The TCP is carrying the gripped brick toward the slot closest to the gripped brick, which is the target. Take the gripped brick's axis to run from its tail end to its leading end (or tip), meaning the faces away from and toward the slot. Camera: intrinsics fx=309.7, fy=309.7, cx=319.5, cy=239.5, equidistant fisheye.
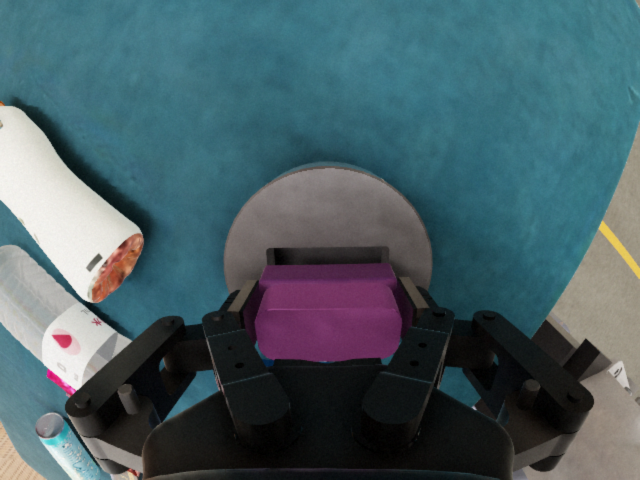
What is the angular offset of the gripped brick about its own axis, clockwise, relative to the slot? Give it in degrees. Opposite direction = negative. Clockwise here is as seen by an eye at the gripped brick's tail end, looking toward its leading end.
0
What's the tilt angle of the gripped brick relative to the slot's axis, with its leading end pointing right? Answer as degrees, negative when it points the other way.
0
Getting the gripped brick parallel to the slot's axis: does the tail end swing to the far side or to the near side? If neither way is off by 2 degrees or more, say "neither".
Near side
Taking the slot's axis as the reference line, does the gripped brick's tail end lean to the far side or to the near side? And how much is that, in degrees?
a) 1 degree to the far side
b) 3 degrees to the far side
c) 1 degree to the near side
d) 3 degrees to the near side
b
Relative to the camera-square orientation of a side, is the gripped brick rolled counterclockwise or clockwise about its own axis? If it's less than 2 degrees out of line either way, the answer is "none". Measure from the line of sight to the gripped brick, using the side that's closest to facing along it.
none
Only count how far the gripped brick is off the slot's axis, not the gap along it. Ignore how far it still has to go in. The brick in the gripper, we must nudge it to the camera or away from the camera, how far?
To the camera, 6 mm.
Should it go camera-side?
Yes.
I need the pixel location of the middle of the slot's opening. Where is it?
(328, 275)
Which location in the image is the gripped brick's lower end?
(328, 291)
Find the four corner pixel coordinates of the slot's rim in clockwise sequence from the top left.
(265, 248), (389, 246), (386, 300), (270, 302)
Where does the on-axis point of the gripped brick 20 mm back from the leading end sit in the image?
(328, 312)
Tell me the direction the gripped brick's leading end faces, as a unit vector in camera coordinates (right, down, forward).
[0.02, -0.36, 0.93]
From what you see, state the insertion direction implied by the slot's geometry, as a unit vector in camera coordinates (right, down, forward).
[0.02, -0.31, 0.95]
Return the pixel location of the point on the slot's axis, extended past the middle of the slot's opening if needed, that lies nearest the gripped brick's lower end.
(328, 281)
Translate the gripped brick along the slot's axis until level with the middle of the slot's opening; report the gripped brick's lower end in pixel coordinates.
(328, 285)
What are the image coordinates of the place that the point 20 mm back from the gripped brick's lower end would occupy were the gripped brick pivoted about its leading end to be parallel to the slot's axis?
(328, 311)
